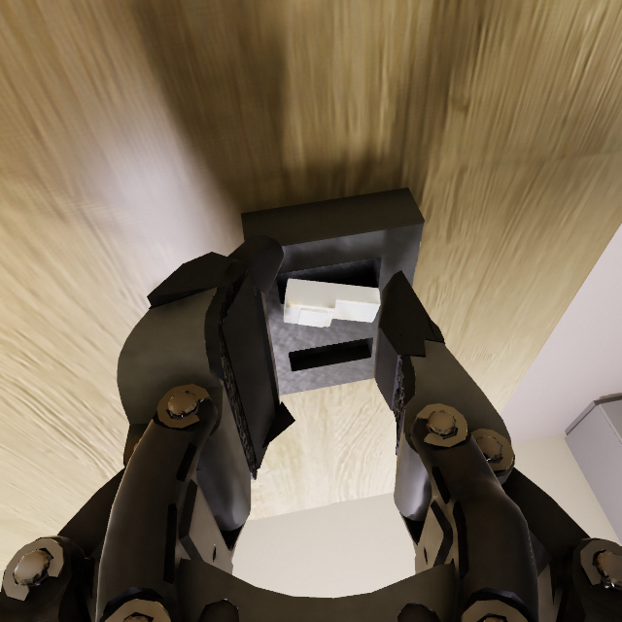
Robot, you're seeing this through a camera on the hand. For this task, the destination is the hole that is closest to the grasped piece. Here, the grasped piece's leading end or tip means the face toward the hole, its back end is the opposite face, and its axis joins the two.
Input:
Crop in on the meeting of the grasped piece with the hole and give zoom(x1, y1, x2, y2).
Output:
zoom(200, 150, 420, 370)
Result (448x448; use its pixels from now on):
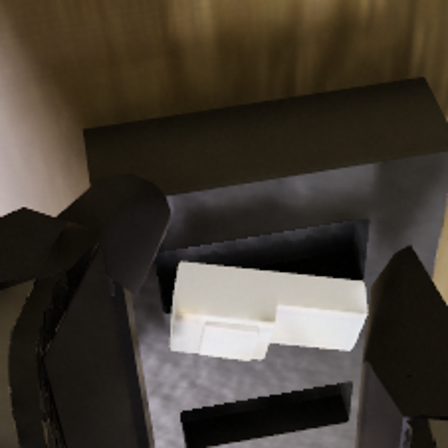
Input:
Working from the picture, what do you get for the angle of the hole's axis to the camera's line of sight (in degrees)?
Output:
49°
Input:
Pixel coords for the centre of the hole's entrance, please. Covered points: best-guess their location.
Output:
(263, 267)
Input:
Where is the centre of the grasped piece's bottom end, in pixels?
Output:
(267, 290)
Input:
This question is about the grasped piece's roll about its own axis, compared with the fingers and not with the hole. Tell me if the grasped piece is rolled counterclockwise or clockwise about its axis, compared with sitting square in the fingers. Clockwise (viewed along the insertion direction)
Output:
clockwise
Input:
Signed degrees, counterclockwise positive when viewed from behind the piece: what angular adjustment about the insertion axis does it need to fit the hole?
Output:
+11
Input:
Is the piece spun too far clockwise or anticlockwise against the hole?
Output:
clockwise
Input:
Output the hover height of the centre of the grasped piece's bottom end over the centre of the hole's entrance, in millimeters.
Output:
3.7 mm
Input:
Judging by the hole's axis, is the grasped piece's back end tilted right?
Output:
no
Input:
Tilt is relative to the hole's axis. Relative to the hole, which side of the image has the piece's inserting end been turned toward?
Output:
Right
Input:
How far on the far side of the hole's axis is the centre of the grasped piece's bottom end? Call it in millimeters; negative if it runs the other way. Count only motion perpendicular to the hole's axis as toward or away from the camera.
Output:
0.6
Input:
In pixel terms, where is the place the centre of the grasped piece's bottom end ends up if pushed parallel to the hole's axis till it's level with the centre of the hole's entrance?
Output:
(261, 270)
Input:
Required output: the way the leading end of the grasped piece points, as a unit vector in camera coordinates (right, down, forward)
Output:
[0.01, -0.79, 0.61]
